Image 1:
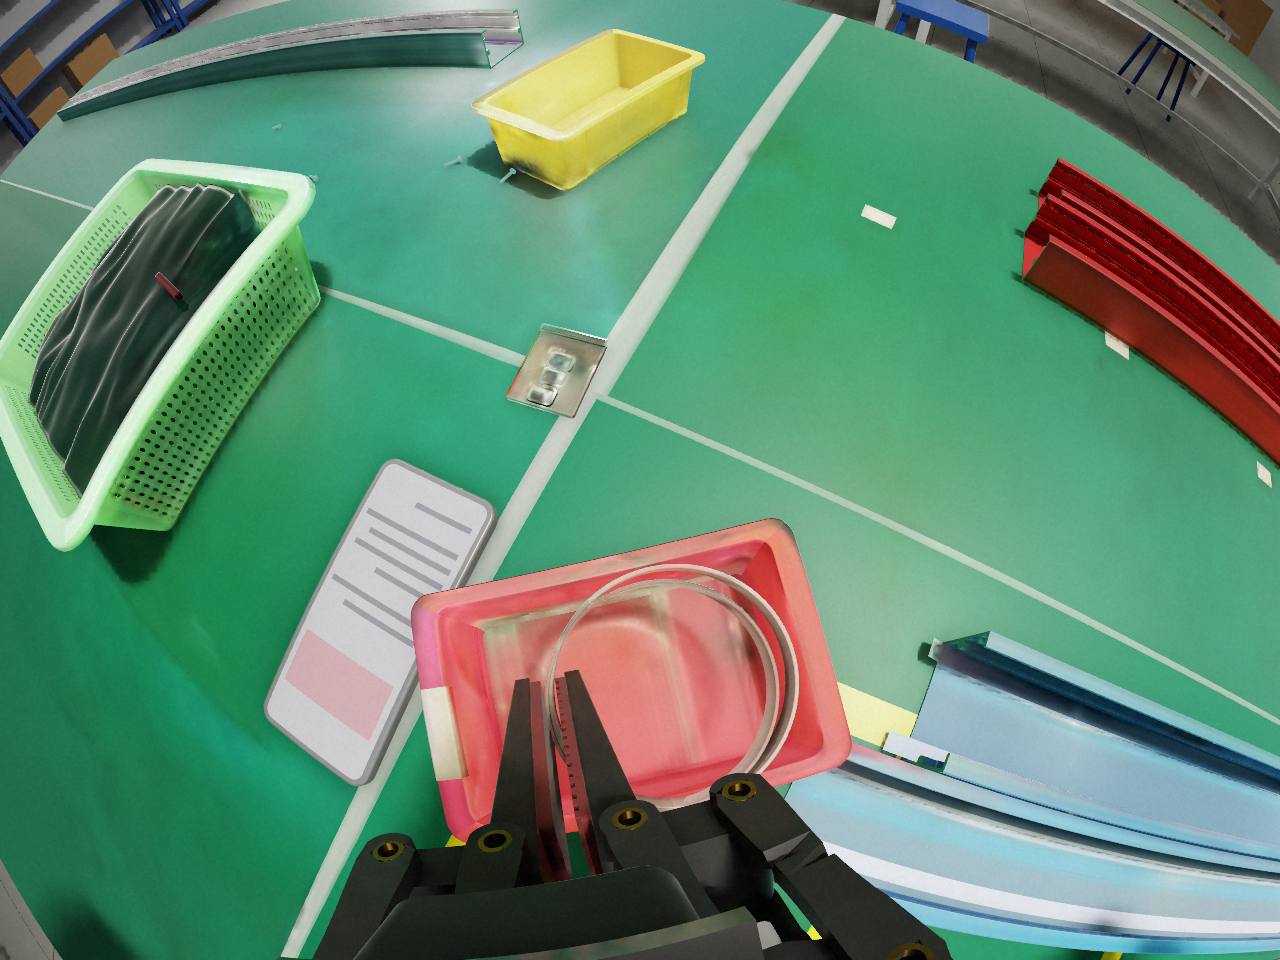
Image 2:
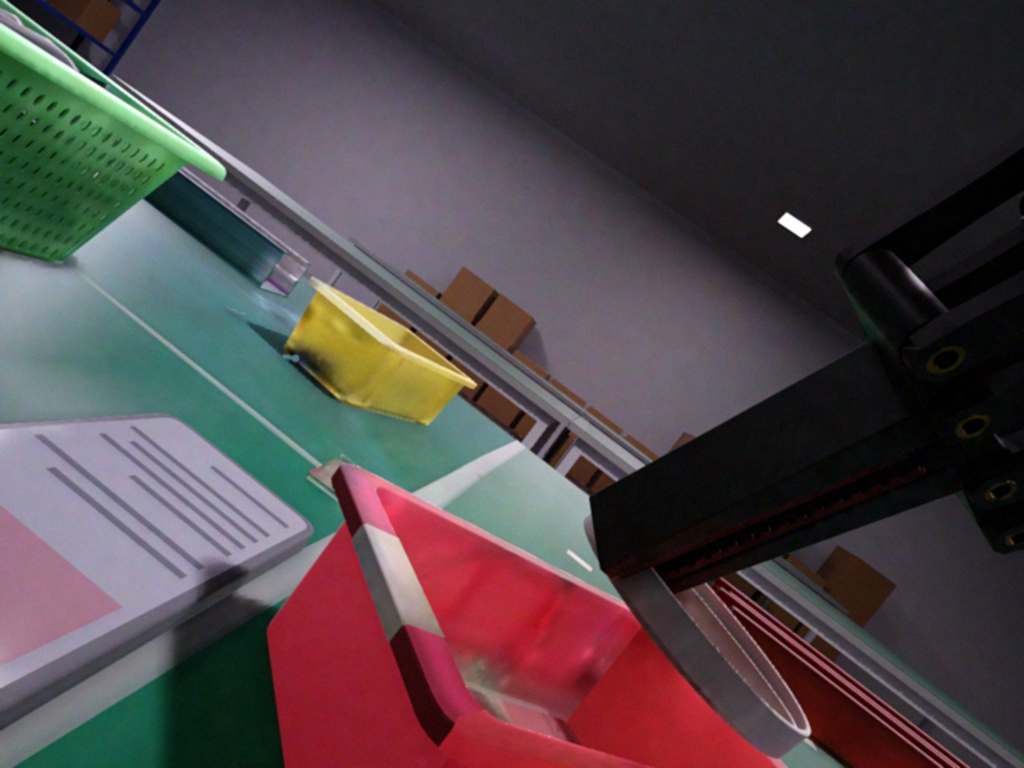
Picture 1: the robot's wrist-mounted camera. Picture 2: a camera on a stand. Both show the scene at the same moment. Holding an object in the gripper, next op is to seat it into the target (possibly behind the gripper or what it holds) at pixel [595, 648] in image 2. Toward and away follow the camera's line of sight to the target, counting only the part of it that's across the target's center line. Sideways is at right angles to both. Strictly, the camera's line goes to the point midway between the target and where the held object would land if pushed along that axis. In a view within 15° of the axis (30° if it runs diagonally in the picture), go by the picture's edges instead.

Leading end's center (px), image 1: (664, 691)
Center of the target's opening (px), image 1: (622, 687)
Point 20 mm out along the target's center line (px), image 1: (617, 687)
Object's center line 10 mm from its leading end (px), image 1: (669, 695)
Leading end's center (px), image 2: (669, 629)
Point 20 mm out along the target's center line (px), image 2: (639, 591)
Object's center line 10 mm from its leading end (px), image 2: (696, 606)
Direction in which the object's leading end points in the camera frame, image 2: [-0.74, 0.67, 0.10]
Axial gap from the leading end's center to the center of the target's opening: 15.7 mm
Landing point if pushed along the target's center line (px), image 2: (635, 673)
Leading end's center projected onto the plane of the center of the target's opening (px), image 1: (664, 691)

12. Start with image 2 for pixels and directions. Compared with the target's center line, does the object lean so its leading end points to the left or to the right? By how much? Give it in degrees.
Left, 11 deg

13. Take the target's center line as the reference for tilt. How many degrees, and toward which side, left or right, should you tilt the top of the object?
11 degrees, left

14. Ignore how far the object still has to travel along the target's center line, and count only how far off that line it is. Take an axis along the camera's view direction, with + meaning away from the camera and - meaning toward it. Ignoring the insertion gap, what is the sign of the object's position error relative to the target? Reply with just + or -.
+

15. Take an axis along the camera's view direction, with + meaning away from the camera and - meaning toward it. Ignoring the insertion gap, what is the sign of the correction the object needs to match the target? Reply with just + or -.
-

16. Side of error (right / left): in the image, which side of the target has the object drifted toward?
Right

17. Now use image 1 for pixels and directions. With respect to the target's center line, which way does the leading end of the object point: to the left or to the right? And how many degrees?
Left, 9 deg

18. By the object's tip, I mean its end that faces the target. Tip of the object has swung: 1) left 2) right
1
